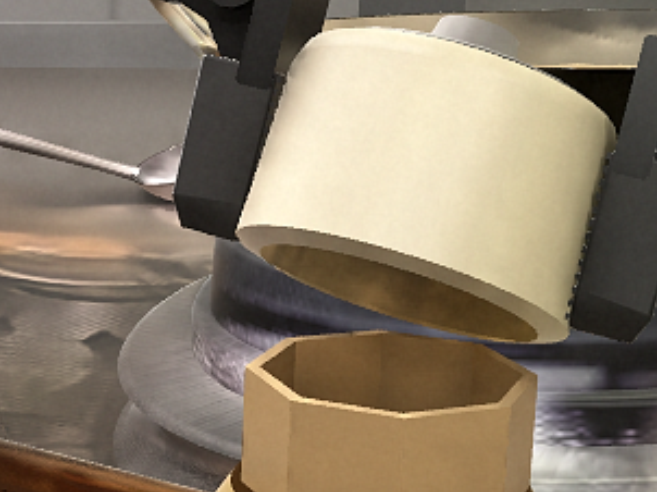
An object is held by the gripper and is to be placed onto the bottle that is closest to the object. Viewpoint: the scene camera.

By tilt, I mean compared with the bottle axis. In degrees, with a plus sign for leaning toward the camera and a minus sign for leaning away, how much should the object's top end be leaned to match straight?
+24°
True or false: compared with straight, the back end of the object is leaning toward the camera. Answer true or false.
false
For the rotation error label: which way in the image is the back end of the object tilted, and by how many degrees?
Right, 14°
